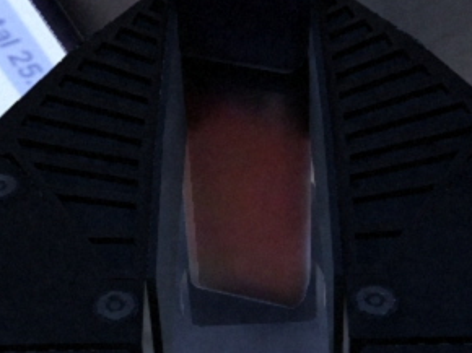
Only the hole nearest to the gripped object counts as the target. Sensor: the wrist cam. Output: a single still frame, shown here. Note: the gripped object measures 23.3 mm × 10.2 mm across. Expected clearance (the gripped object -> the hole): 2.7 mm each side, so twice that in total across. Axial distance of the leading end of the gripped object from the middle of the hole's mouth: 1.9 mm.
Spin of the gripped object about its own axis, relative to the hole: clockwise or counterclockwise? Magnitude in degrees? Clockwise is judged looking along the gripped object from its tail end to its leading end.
18° clockwise
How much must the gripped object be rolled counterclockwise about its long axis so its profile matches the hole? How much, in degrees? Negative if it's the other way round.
18
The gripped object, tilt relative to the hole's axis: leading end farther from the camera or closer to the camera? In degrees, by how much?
1° closer
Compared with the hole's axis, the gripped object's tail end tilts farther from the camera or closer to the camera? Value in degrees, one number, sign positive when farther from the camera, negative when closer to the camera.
1
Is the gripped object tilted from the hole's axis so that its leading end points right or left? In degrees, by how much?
1° left
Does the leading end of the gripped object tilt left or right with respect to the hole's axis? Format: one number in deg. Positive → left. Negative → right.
1
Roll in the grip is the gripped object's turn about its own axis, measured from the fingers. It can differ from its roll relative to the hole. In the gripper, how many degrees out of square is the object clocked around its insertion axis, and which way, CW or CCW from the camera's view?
17° CW
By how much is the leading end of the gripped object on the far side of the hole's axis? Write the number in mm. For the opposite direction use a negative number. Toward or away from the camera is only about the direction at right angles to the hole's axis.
0
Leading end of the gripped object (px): (249, 284)
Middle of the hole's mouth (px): (252, 291)
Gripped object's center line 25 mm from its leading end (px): (246, 200)
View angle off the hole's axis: 37°
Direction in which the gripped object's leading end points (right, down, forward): [0.05, 0.75, 0.66]
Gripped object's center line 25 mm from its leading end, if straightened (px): (244, 201)
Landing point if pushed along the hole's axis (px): (250, 290)
